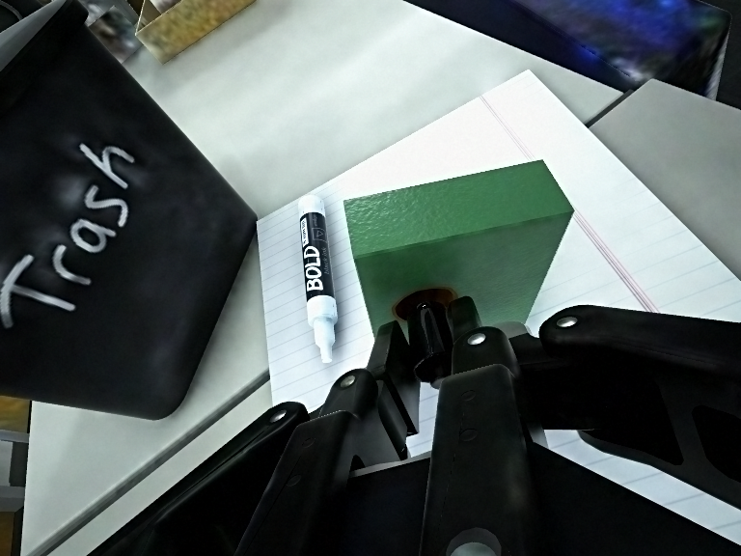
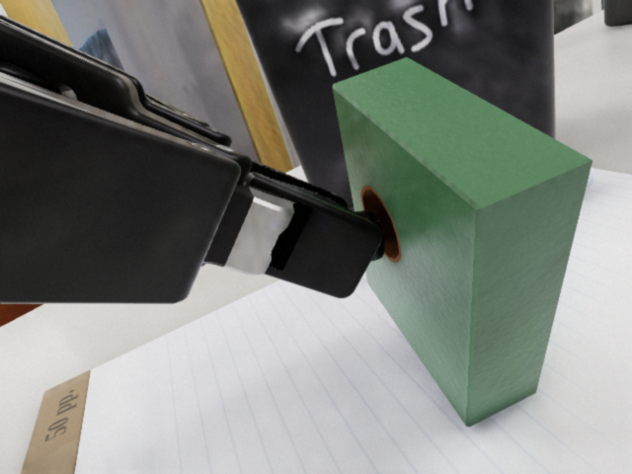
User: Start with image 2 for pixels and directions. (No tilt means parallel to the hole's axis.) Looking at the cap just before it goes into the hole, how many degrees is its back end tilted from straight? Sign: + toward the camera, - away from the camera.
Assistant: +5°

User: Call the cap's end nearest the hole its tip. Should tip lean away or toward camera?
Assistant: toward

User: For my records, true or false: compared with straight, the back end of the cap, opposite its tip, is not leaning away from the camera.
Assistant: True

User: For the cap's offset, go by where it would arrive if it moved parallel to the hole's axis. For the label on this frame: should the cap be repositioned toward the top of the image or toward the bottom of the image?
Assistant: Top

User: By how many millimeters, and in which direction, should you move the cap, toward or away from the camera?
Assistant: 1.8 mm toward the camera

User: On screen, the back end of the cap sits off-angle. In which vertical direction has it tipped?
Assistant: Up

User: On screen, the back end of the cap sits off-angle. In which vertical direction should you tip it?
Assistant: Down
